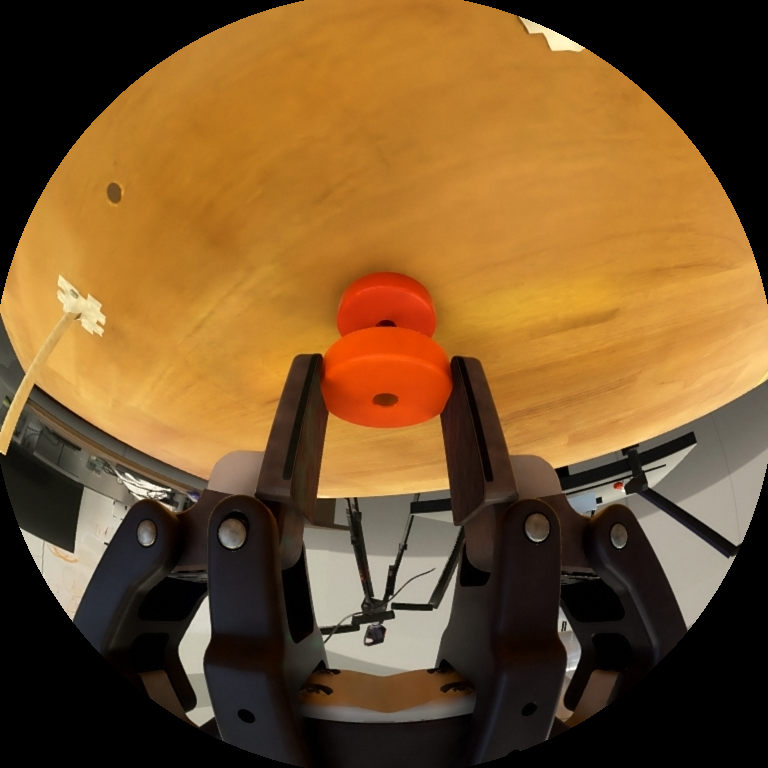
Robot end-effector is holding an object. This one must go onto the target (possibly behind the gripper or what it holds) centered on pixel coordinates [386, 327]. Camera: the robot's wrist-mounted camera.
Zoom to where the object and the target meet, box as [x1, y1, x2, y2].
[300, 220, 530, 450]
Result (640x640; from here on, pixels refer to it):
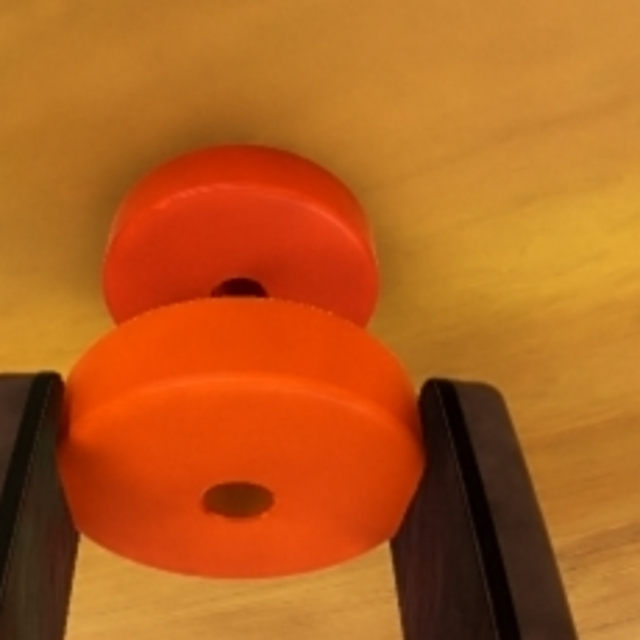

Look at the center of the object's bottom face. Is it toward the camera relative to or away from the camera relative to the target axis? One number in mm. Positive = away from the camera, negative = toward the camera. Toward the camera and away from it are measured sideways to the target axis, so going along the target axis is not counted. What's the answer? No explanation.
-6.8

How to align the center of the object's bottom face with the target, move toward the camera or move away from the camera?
Away

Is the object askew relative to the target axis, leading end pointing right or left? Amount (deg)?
Left, 1.2 deg

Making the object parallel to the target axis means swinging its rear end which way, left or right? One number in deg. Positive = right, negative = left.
-1.2
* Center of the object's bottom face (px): [238, 421]
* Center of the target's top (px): [240, 299]
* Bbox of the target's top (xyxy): [101, 186, 379, 386]
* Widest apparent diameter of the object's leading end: 356 px
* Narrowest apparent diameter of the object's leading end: 218 px
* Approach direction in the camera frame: [0.03, -0.83, 0.55]
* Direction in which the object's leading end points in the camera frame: [0.01, -0.83, 0.56]
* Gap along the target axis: 24.8 mm
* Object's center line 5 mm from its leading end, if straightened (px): [237, 462]
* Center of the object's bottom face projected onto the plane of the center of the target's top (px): [243, 260]
